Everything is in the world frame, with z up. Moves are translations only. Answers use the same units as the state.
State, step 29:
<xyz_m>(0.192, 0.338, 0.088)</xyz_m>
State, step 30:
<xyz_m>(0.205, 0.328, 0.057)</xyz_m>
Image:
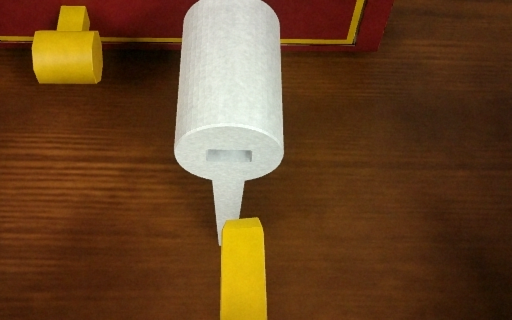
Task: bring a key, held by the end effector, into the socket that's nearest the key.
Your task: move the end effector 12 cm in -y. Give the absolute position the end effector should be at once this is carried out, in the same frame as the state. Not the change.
(0.205, 0.208, 0.057)

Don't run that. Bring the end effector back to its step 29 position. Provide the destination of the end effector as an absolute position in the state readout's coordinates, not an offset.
(0.192, 0.338, 0.088)
